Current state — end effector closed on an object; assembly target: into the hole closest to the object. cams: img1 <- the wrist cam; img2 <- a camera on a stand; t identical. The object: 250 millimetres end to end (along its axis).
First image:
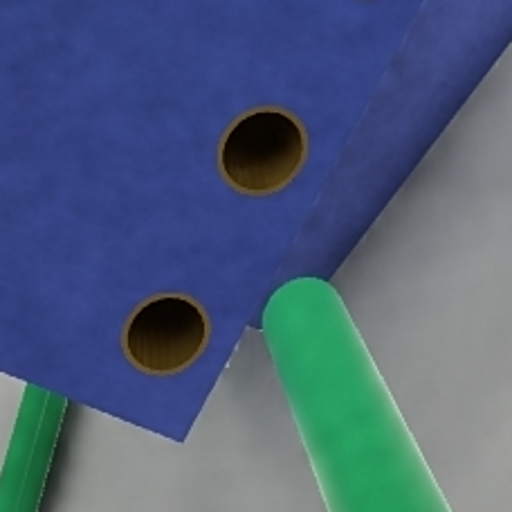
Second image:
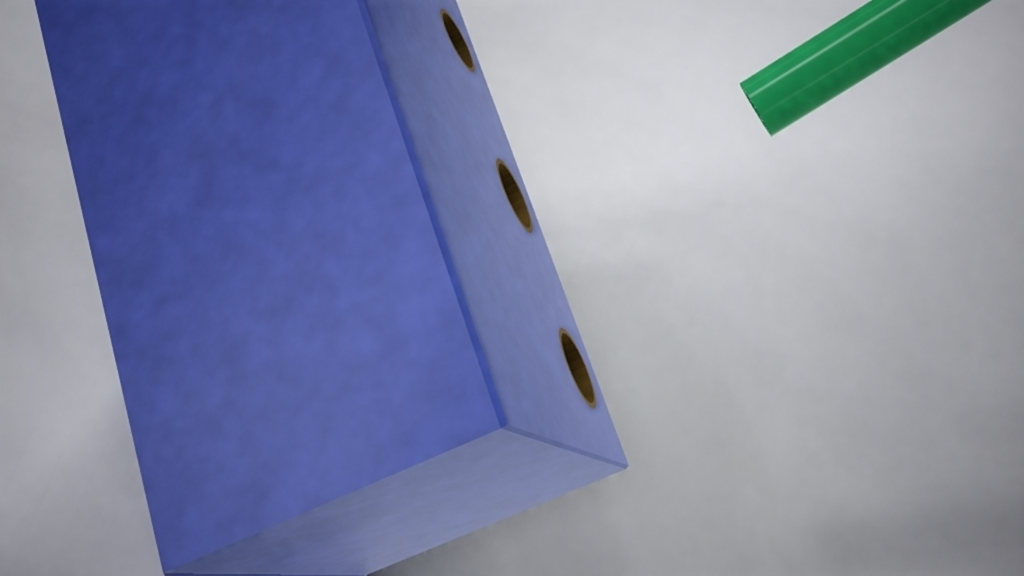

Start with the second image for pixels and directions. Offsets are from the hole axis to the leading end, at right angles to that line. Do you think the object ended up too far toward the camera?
No

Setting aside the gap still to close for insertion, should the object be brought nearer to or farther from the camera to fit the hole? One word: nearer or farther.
nearer

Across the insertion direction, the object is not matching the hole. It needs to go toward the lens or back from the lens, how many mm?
Toward the lens, 1.3 mm.

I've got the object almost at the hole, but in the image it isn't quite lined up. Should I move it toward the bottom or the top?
top

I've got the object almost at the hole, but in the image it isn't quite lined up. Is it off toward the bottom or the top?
bottom

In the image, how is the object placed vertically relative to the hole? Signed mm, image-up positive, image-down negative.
-3.7 mm

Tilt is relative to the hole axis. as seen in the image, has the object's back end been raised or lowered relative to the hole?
it's been raised.

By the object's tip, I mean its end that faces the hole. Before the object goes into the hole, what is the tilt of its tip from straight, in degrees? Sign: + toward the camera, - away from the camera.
+2.3°
